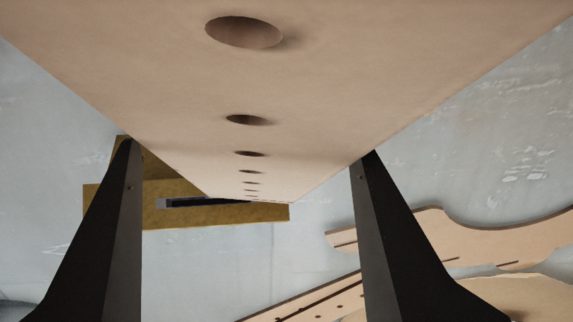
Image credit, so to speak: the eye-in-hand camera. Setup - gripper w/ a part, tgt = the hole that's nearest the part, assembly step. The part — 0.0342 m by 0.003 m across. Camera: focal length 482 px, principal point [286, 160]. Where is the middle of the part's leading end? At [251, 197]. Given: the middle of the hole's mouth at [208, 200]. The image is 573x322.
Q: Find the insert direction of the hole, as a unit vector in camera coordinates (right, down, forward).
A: [-0.04, 0.15, 0.99]
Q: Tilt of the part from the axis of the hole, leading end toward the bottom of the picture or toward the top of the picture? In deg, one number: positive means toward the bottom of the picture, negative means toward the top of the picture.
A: 0
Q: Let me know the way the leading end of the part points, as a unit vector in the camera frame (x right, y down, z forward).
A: [-0.07, 0.14, 0.99]
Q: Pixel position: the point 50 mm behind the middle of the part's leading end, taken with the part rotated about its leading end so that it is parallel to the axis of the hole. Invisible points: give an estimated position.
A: [246, 184]
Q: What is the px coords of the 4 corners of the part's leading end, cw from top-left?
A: [210, 189], [292, 197], [292, 204], [209, 197]
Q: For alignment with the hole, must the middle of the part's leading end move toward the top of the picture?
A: no
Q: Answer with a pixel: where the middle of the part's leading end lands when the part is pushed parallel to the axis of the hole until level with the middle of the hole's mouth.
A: [251, 197]
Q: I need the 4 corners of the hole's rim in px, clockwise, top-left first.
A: [165, 198], [250, 193], [250, 202], [166, 207]
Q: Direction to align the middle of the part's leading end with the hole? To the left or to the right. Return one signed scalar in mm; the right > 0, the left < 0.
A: -18
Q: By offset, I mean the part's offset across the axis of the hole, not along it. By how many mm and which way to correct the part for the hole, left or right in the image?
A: 18 mm left
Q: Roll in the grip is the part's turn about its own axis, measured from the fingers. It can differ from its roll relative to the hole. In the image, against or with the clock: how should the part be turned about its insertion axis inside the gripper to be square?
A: against the clock
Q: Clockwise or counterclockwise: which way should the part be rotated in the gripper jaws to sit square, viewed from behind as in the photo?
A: Counterclockwise
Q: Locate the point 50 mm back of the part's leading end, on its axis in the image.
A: [250, 186]
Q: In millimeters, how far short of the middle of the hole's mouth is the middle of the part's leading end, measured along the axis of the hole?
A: Hard to tell when looking along the axis: roughly 0 to 16 mm. A look from the side would help.
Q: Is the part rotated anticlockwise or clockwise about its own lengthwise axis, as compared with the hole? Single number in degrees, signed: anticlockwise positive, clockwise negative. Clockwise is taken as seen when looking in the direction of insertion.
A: -9
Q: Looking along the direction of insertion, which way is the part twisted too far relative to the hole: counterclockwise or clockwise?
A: clockwise
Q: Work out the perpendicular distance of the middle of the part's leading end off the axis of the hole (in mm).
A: 18 mm
